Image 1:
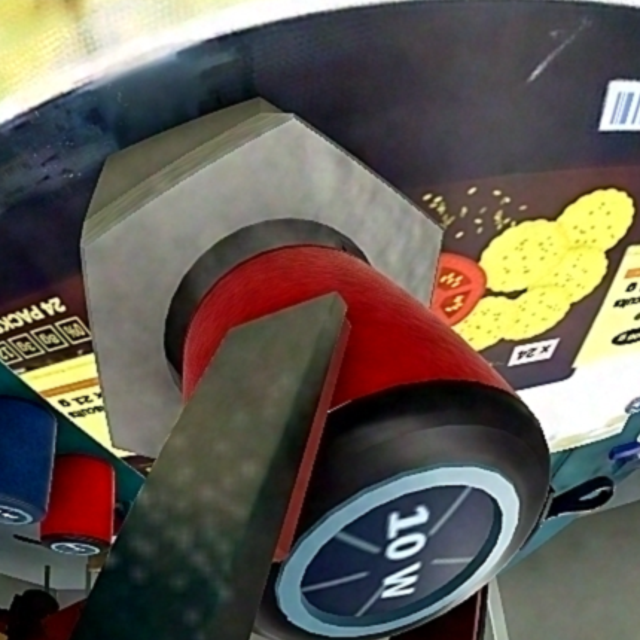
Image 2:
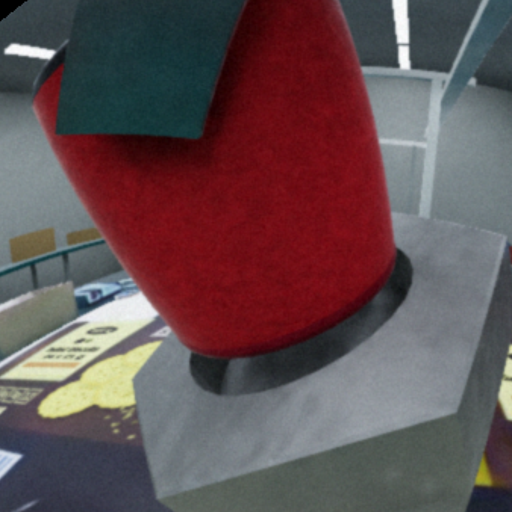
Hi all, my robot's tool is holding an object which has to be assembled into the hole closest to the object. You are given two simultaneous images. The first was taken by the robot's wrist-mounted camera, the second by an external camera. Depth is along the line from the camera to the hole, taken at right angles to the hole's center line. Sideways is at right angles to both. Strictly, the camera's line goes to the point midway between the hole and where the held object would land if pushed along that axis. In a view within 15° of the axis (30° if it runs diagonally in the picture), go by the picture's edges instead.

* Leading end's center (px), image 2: (280,278)
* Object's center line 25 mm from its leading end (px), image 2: (252,211)

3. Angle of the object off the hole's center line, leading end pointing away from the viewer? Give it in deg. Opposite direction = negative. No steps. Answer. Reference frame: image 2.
6
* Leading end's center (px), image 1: (296,351)

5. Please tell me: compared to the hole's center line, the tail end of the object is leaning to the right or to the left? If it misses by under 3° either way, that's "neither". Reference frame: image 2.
Right

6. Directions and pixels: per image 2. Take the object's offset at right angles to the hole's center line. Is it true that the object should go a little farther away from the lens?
No

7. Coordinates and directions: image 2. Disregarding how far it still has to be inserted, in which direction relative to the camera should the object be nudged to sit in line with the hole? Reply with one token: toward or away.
toward
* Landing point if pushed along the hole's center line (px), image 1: (288,342)
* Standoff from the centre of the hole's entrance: 7.2 mm
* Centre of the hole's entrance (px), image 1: (280,332)
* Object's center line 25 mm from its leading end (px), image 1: (316,391)
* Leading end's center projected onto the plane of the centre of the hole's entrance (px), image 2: (290,295)
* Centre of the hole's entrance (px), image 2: (290,302)
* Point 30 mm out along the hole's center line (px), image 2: (246,223)
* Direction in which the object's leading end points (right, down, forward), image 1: [-0.27, -0.53, 0.80]

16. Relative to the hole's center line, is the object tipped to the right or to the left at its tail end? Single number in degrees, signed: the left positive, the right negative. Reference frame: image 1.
6

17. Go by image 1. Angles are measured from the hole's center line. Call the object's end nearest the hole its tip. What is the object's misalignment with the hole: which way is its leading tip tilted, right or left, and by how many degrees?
Right, 6 degrees
